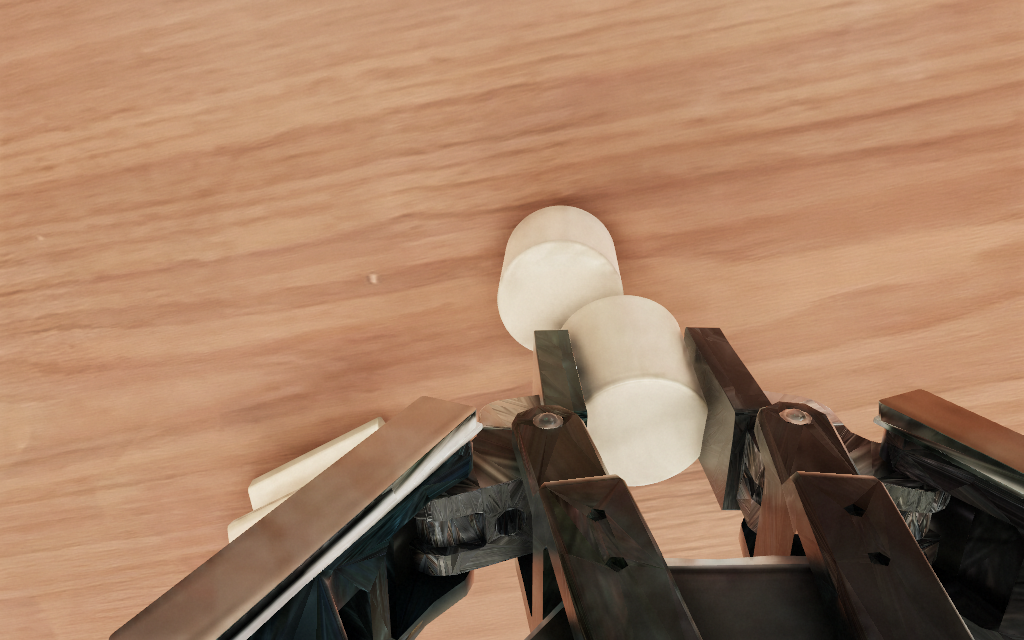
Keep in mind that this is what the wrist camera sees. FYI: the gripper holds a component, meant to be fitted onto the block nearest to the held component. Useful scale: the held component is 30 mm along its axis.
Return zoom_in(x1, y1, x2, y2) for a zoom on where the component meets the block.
zoom_in(410, 140, 780, 510)
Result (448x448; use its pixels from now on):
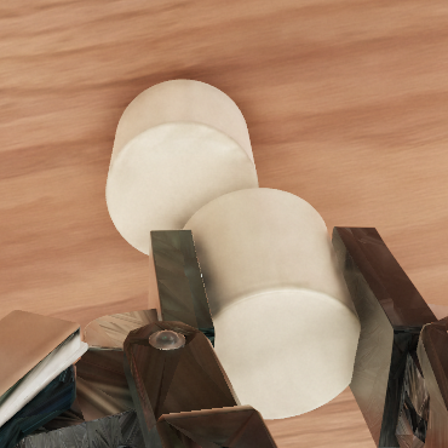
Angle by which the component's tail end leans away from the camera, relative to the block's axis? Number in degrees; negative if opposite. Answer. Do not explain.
+10
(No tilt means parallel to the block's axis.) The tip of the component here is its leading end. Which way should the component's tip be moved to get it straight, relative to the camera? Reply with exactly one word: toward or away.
away
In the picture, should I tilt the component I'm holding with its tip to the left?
No
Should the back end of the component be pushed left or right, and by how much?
Left, 2°
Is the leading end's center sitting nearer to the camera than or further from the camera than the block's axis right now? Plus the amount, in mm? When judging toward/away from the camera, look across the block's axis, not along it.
Further, 11.7 mm
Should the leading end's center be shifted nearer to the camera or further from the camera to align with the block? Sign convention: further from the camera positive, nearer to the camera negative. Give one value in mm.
-11.7
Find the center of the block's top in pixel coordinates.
(182, 195)
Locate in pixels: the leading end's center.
(251, 250)
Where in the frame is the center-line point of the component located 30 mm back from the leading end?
(277, 358)
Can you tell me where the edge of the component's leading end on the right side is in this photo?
(328, 239)
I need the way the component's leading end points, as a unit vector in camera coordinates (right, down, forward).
[-0.03, -0.55, 0.83]
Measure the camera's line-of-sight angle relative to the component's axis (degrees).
37 degrees
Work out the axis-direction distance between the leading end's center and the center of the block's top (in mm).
2.9 mm
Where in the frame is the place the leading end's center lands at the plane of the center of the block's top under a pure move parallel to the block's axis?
(250, 243)
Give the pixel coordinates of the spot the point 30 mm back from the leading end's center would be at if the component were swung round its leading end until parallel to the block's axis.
(267, 332)
